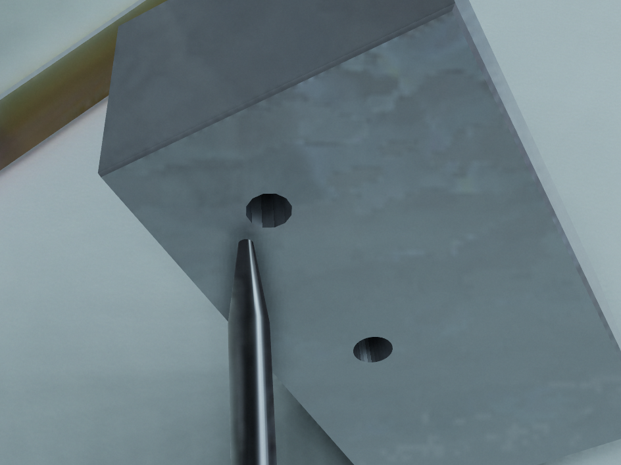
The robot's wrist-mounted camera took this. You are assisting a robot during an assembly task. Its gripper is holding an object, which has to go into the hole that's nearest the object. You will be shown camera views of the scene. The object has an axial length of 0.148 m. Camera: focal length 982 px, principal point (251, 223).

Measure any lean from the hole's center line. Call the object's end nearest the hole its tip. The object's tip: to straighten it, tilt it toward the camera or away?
Away, by 11°.
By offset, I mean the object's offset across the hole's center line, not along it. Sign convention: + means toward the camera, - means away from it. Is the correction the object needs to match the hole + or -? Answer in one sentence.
The correction is +.
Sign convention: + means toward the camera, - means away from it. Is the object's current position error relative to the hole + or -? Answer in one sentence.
The error is -.
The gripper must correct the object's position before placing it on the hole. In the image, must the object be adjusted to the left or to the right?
To the right
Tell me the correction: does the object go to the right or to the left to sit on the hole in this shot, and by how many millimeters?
To the right, 2.9 millimeters
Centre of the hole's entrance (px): (268, 210)
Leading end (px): (245, 243)
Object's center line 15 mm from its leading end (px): (249, 356)
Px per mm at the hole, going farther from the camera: 6.4
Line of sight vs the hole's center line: 42°
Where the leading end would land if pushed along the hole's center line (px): (245, 235)
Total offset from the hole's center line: 4.7 mm
